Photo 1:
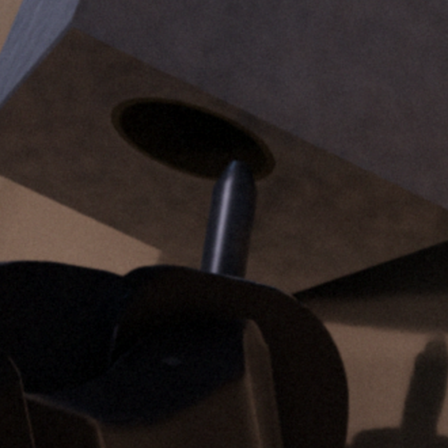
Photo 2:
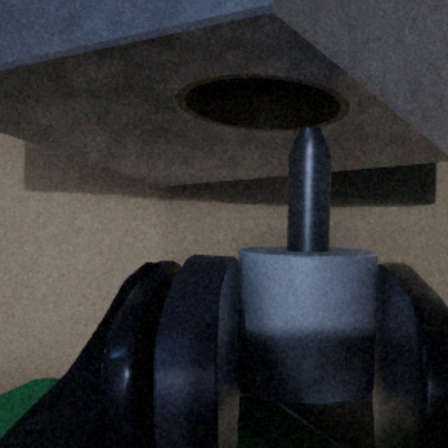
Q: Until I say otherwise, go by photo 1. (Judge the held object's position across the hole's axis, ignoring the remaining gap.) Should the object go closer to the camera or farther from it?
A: Farther
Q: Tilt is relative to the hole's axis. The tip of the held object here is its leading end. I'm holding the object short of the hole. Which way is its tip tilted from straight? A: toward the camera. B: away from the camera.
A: A
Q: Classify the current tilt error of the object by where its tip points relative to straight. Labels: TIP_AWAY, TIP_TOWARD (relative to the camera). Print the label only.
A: TIP_TOWARD
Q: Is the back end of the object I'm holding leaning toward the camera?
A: No.
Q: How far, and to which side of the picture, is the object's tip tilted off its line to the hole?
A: 9° to the left
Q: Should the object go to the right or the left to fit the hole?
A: It should go to the left.
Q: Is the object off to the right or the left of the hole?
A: It's off to the right.
